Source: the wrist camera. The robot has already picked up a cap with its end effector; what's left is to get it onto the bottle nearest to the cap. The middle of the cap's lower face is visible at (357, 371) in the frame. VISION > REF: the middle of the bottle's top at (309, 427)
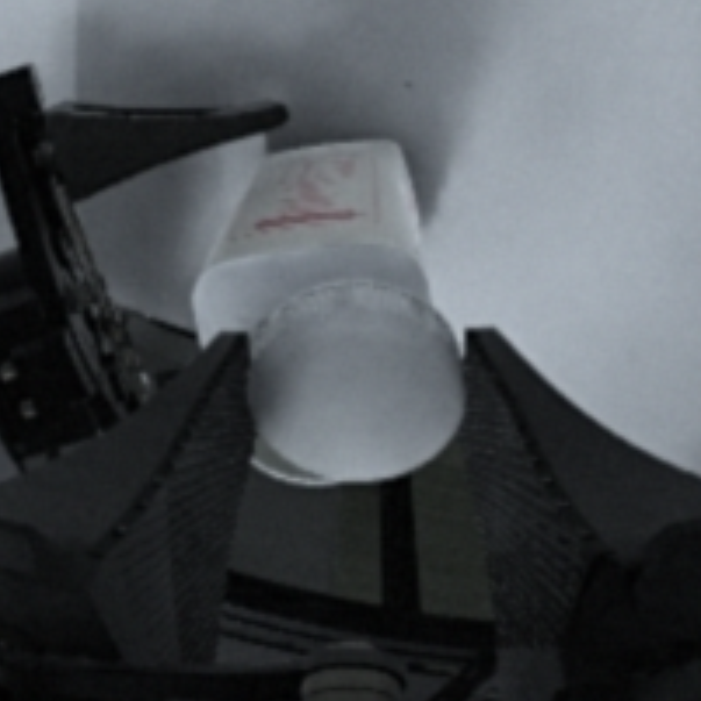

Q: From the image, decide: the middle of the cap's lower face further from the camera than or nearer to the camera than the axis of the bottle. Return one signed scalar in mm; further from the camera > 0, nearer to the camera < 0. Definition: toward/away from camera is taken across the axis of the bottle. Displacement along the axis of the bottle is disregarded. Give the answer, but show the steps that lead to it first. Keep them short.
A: Leading end at (357, 371), bottle at (309, 427)
Gap along the axis ≈ 2.6 mm
Pushed straight on, it lands at (357, 363)
Its miss has a component of 67.5 px nearer to the camera
Scale that way ≈ 3.83 px/mm
Offset = 67.5 / 3.83 = 17.6 mm
Answer: -17.6

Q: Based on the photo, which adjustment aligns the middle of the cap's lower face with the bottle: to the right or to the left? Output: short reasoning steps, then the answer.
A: Leading end at (357, 371), bottle at (309, 427)
Gap along the axis ≈ 2.6 mm
Pushed straight on, it lands at (357, 363)
Its miss has a component of 42.8 px to the right
Scale that way ≈ 4.99 px/mm
Offset = 42.8 / 4.99 = 8.6 mm
Answer: Left

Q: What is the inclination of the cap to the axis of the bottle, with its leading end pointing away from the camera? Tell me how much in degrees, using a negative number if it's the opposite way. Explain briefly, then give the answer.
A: If it were straight, the cap would be seen about 36° from end-on
It's seen about 34° from end-on
Its back end leans 36 - 34 = 2° nearer to the camera, so its leading end points further from the camera
Answer: +2

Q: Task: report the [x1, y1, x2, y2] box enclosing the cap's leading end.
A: [254, 278, 461, 448]

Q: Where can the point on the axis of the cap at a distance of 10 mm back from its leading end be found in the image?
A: (357, 402)

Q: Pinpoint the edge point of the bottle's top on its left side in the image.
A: (225, 417)

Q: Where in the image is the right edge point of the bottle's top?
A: (395, 433)

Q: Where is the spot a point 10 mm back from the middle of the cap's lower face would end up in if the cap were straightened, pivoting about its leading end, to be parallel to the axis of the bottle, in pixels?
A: (356, 403)
